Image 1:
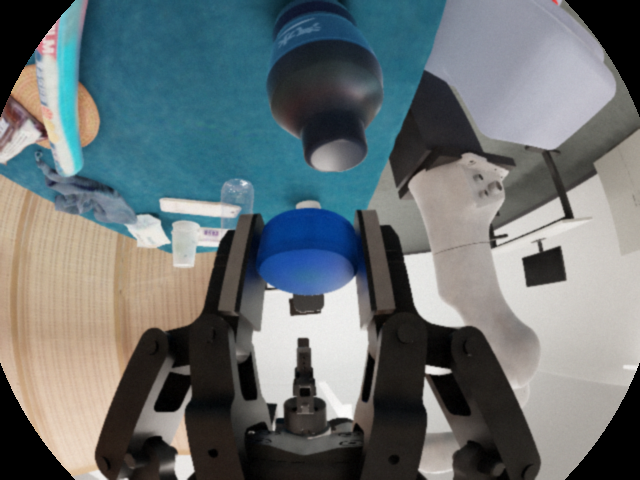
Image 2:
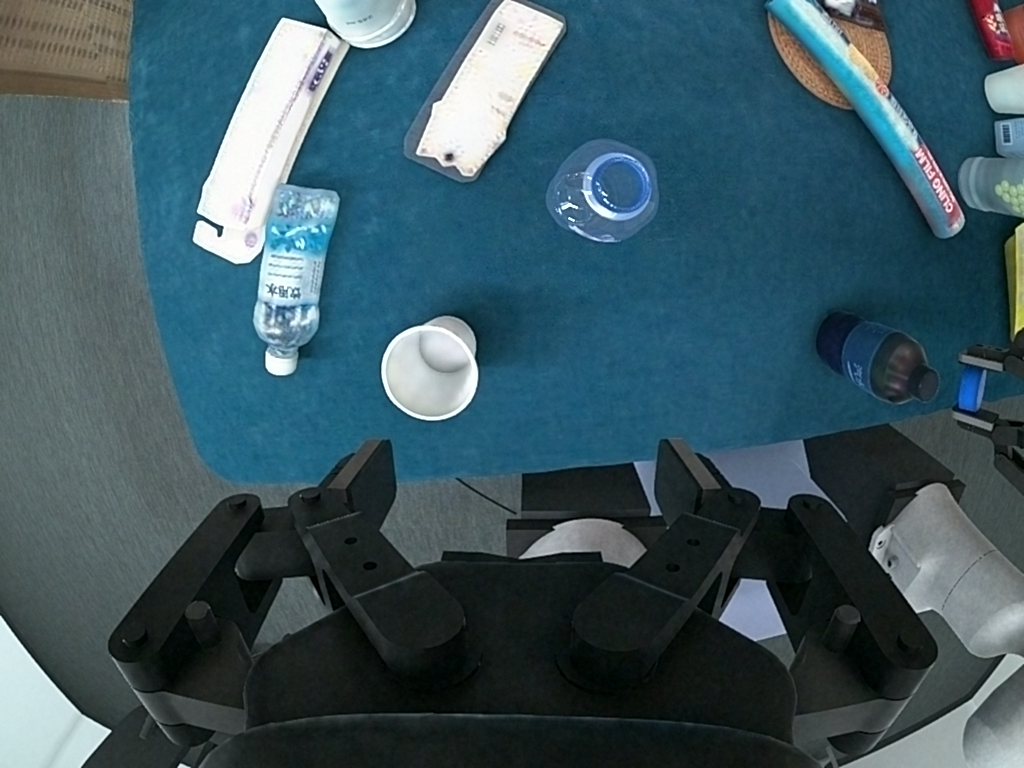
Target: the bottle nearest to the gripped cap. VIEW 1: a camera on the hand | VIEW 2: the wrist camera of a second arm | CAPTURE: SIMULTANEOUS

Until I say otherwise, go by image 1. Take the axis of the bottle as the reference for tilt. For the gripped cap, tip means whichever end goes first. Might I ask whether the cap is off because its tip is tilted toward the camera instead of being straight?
No

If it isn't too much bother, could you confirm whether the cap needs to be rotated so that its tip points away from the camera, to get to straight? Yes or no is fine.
No

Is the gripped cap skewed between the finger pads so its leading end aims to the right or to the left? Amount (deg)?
0°

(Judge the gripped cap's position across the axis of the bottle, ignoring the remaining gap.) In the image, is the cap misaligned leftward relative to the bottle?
Yes

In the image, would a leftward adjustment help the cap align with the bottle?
No

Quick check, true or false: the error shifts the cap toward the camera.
True

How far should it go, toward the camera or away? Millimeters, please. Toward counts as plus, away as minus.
-2 mm

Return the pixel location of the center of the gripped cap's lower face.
(308, 240)

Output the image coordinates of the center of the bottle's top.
(336, 157)

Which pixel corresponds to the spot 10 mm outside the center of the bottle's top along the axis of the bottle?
(339, 177)

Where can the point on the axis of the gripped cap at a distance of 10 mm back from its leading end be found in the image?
(308, 263)

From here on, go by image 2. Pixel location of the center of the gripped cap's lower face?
(964, 384)

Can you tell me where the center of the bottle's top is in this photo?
(930, 386)

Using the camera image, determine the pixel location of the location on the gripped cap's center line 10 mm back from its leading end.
(976, 387)

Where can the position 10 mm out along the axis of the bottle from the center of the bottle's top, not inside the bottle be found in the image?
(938, 391)

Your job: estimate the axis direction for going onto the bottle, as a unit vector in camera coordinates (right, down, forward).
[0.03, -0.35, 0.94]

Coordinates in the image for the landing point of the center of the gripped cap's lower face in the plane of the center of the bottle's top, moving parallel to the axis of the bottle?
(934, 368)

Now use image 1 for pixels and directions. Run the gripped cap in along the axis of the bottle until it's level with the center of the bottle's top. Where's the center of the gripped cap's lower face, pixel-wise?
(302, 158)

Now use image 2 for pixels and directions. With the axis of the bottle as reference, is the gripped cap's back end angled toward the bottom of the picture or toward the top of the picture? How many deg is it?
12° up

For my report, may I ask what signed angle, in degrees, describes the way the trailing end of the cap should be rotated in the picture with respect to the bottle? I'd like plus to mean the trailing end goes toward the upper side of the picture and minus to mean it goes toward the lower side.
-12°
